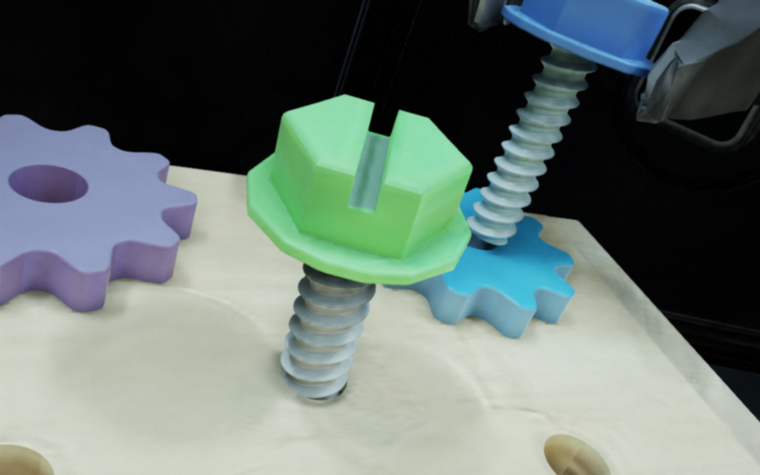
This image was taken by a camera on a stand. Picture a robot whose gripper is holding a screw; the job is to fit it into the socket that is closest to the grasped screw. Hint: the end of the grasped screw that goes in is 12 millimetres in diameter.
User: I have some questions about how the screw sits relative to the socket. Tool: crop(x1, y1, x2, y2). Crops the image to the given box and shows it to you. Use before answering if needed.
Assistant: crop(330, 50, 620, 340)
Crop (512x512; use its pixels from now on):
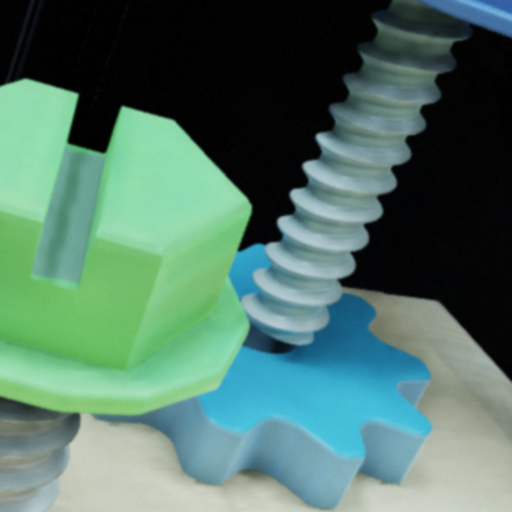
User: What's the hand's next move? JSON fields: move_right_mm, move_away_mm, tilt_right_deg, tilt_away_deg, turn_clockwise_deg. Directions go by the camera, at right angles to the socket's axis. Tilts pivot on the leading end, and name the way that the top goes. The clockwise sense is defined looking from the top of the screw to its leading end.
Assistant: {"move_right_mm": -2.8, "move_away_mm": 0.9, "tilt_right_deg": 0, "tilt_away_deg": -4, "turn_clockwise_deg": 0}
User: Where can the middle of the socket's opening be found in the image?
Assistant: [251, 323]
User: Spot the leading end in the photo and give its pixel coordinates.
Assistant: [273, 325]
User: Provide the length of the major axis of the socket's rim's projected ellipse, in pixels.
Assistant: 99 px
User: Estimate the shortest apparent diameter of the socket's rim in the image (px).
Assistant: 44 px
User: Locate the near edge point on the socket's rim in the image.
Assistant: [241, 344]
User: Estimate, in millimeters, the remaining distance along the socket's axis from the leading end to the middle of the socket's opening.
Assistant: 1.6 mm
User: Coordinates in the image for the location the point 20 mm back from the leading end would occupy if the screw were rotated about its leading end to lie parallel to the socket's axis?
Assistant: [334, 195]
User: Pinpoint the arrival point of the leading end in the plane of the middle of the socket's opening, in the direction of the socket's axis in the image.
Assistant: [269, 334]
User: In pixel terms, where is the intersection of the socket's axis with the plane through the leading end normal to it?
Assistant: [255, 314]
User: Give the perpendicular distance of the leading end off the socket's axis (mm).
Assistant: 2.9 mm
